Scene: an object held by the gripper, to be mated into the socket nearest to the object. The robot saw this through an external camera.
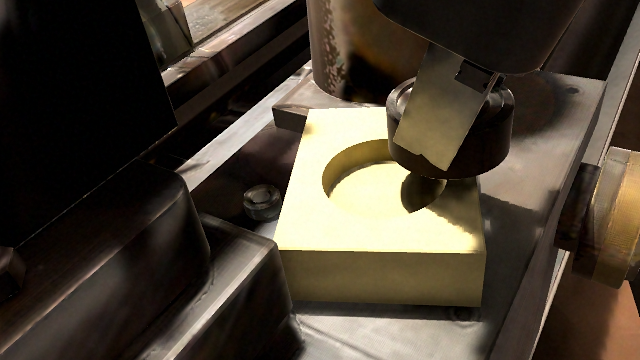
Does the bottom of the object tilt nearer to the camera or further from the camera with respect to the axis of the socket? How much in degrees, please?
Nearer, 1°
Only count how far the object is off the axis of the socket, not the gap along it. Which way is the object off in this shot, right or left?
It's off to the right.
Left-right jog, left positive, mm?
27.3 mm
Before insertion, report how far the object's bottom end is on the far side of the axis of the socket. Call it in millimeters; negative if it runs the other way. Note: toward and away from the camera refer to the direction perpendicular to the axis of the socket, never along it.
7.8
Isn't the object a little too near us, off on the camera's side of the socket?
No
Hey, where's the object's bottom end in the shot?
(447, 144)
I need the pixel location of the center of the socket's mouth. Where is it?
(383, 174)
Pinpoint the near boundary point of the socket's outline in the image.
(380, 218)
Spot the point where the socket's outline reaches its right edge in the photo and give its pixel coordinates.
(447, 174)
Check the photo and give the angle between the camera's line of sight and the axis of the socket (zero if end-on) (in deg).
51°
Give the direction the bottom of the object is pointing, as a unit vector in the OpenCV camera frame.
[0.13, 0.77, 0.62]
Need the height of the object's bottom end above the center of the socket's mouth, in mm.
10.1 mm
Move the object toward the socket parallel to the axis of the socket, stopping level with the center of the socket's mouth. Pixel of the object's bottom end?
(446, 162)
